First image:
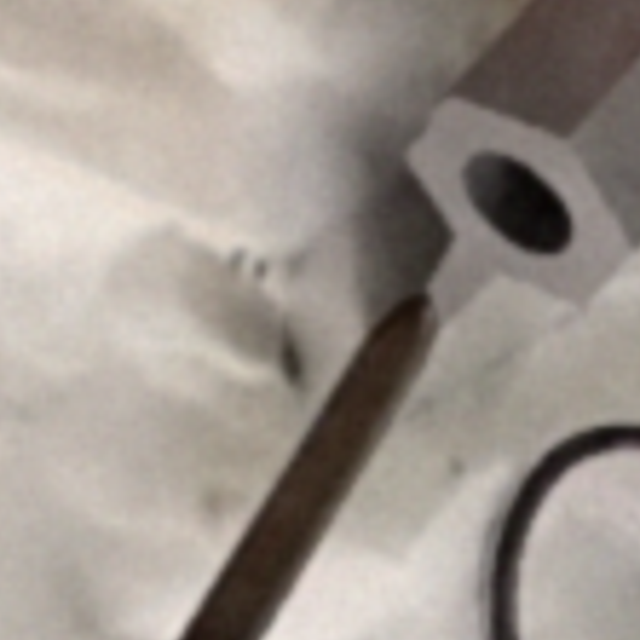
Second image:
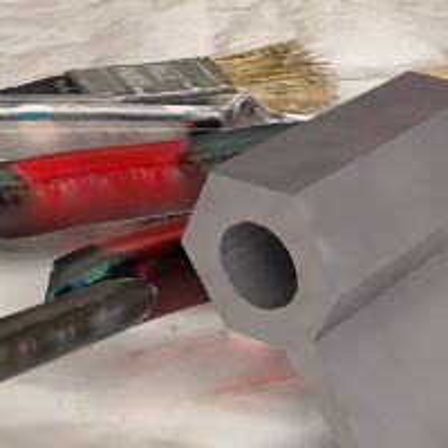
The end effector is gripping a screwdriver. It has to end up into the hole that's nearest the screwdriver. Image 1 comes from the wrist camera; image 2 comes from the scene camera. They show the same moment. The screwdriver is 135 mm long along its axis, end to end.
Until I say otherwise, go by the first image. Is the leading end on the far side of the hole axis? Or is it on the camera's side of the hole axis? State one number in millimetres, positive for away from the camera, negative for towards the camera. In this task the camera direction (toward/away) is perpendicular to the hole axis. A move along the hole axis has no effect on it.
-3.8
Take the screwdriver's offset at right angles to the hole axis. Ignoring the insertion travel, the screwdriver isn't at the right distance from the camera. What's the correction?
Move it farther from the camera.
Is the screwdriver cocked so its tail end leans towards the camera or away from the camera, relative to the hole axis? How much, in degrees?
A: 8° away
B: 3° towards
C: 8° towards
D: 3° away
C
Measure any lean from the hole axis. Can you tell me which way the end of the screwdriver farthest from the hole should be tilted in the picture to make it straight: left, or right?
Left
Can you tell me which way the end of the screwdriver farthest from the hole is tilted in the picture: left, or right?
Right
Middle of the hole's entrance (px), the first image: (517, 203)
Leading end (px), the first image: (429, 295)
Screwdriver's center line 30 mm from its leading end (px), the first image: (275, 535)
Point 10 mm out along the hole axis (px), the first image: (455, 272)
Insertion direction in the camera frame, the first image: [0.62, -0.69, 0.37]
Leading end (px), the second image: (152, 291)
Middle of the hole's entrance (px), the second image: (257, 266)
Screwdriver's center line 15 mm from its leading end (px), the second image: (56, 328)
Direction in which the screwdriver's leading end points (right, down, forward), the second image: [0.47, -0.34, 0.82]
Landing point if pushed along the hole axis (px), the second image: (242, 239)
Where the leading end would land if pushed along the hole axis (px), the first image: (529, 183)
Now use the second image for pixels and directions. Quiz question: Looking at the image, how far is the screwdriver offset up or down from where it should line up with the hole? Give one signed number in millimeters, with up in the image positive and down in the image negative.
+3.8 mm
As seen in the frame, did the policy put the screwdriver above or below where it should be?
Above
